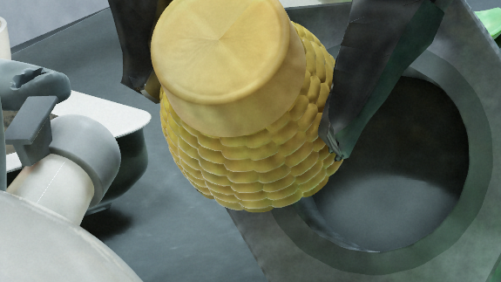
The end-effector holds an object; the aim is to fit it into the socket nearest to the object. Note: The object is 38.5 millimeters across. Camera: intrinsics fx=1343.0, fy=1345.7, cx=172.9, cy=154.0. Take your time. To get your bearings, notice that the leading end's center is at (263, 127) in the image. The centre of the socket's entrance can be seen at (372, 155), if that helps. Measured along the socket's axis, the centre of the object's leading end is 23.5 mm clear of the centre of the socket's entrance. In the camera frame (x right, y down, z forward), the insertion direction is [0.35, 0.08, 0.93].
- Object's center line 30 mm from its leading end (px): (230, 62)
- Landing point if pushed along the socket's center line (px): (293, 137)
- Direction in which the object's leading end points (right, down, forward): [0.26, 0.39, 0.88]
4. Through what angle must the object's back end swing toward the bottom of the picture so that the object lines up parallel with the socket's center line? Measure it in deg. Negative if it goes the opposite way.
18
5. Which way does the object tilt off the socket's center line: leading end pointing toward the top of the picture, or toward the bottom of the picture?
Down
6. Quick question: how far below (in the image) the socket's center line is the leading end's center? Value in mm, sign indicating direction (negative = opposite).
-4.6
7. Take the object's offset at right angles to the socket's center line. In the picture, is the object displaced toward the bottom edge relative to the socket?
No
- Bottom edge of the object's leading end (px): (257, 214)
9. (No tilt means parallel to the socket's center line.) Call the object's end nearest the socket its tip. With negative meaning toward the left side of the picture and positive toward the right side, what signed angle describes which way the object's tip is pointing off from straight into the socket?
-4°
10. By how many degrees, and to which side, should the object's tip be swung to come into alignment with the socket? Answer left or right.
4 degrees, right
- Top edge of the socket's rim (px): (370, 60)
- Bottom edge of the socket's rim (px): (373, 252)
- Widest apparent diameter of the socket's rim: 192 px
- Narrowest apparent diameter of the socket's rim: 187 px
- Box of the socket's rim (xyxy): [279, 60, 468, 252]
